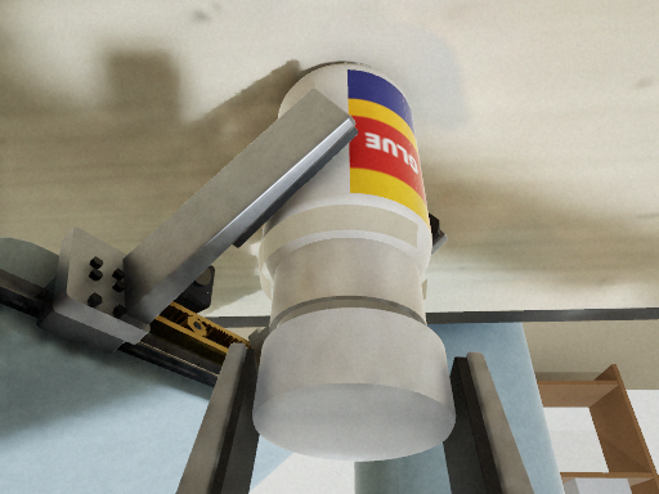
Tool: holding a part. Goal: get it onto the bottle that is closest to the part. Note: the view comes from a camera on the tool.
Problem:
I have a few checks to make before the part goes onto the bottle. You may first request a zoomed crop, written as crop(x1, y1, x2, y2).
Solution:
crop(230, 154, 570, 494)
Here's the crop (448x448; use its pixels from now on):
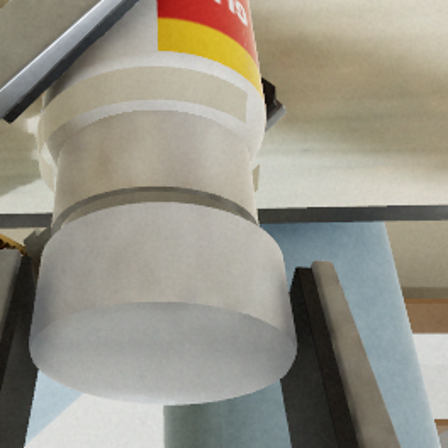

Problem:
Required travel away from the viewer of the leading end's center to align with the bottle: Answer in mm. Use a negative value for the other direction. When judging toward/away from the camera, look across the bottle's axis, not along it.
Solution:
-0.9

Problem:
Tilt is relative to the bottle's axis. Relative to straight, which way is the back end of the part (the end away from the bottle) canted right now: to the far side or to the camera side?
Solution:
Camera side
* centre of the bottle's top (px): [154, 240]
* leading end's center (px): [161, 271]
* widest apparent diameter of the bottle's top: 210 px
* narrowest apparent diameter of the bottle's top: 93 px
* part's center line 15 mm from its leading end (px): [161, 339]
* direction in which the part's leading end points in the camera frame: [0.03, -0.73, 0.68]
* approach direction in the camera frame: [0.02, -0.80, 0.60]

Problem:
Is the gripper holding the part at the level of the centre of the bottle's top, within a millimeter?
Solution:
no
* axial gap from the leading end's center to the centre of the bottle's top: 7.0 mm
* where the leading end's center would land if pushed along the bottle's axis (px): [160, 241]
